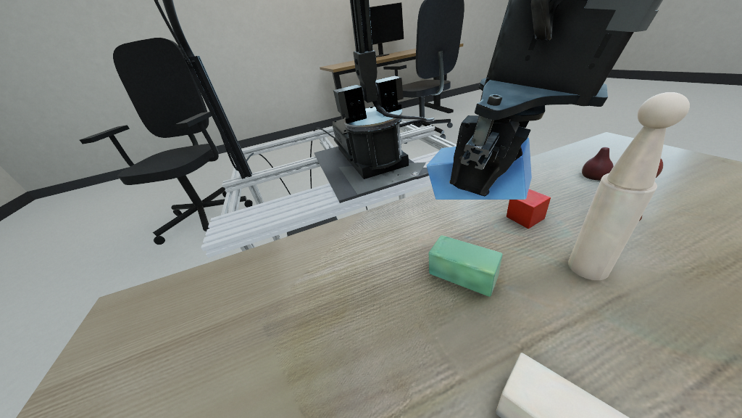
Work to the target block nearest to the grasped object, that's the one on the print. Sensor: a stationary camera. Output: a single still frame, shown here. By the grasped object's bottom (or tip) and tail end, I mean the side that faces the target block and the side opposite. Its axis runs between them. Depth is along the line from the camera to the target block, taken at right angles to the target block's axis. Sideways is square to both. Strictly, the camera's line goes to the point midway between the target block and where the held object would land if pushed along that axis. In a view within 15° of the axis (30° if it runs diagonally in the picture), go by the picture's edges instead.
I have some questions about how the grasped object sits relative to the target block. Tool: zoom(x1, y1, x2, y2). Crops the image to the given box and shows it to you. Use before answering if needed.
zoom(410, 120, 610, 320)
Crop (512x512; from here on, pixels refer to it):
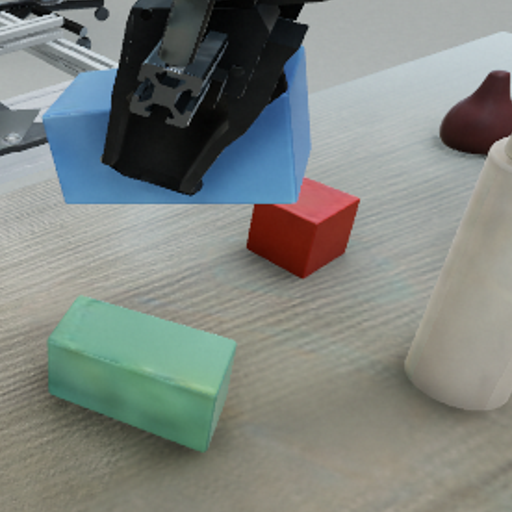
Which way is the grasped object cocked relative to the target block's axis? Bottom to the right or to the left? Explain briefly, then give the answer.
Bottom at [182, 178]
10 mm back along its center line: [176, 146]
If it were straight, that would be at [185, 146]
The difference has a component of 8.9 px to the left
At about 4.06 px/mm, that's 8.9 / 4.06 = 2.2 mm
Its tail end leans asin(2.2 / 10) = 13° that way, so its bottom points to the right
=> Right
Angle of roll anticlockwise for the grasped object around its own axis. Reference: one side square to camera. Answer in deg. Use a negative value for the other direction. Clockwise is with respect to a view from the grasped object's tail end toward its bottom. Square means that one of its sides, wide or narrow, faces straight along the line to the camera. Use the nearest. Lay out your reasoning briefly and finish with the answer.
Across its bottom, its midline runs from [82, 179] to [305, 177]
Square to the camera, that would run from [75, 197] to [304, 157]
So it's rolled about 19° clockwise
=> -19
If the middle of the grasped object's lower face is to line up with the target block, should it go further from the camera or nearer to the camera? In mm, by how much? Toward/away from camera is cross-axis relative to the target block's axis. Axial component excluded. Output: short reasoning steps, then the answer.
Bottom at [182, 178], target block at [139, 339]
Gap along the axis ≈ 72.9 mm
Pushed straight on, it lands at [161, 364]
Its miss has a component of 22.0 px nearer to the camera
Scale that way ≈ 2.05 px/mm
Offset = 22.0 / 2.05 = 10.7 mm
=> 10.7 mm further
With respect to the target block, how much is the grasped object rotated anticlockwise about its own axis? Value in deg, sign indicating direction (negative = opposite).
1
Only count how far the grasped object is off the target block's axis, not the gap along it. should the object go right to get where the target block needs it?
no
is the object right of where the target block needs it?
yes
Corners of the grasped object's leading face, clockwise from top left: [98, 156], [314, 148], [295, 208], [64, 205]
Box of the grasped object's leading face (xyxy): [64, 148, 314, 208]
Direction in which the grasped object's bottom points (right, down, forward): [0.35, 0.82, 0.46]
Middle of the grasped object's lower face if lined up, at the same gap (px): [153, 158]
